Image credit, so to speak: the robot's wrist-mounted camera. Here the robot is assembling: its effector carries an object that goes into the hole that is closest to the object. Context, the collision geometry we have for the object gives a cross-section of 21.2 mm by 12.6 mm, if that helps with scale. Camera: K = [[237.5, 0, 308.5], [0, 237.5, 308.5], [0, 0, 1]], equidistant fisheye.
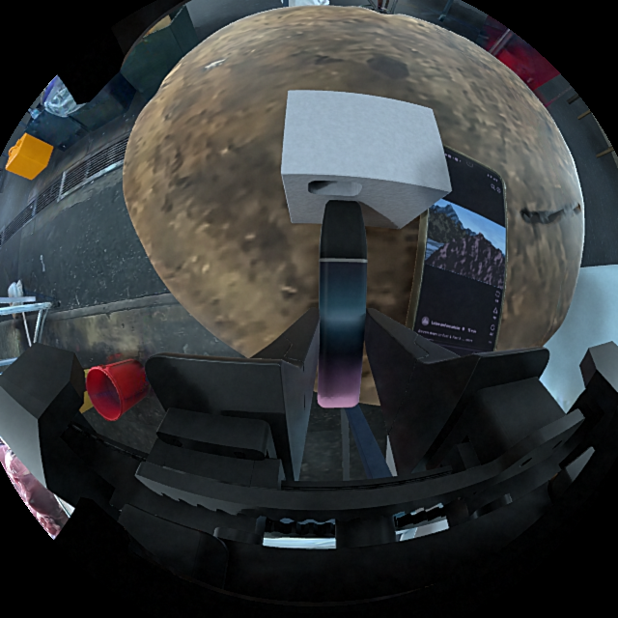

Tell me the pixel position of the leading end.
(342, 201)

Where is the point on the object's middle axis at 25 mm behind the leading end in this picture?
(343, 255)

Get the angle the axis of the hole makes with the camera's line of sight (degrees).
63.3

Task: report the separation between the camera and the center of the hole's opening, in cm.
10.1 cm

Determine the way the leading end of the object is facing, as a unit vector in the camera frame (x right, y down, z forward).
[0.00, -0.99, -0.17]

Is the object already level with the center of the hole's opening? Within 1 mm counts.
yes

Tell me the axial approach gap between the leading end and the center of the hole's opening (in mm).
1

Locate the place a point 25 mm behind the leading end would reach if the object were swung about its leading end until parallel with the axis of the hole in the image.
(343, 254)

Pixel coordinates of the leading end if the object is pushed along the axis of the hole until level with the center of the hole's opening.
(342, 199)

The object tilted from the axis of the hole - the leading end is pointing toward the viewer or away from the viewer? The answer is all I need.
toward

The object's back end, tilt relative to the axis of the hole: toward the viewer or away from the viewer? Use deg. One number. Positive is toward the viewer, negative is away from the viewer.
-7.3

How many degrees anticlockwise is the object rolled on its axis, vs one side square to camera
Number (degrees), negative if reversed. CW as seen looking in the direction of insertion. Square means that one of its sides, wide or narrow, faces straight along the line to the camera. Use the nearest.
-8.1

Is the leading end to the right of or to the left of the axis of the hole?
right

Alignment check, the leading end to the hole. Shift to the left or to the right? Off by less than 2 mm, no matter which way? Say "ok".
left

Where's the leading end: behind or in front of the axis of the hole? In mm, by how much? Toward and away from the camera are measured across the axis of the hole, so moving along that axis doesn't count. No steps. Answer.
12 mm behind

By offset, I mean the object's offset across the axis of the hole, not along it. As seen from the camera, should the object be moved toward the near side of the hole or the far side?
near
